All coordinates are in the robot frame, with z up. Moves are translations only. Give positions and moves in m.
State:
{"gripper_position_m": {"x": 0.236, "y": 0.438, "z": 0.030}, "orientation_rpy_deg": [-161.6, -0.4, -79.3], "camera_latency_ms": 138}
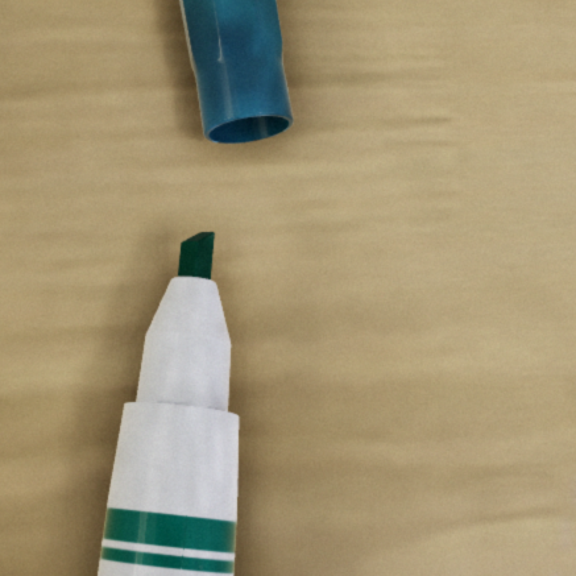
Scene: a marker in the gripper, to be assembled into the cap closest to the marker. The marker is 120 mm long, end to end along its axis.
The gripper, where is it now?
{"x": 0.236, "y": 0.438, "z": 0.030}

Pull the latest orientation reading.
[-161.6, -0.4, -79.3]

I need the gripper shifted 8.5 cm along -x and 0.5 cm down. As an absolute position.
{"x": 0.151, "y": 0.438, "z": 0.025}
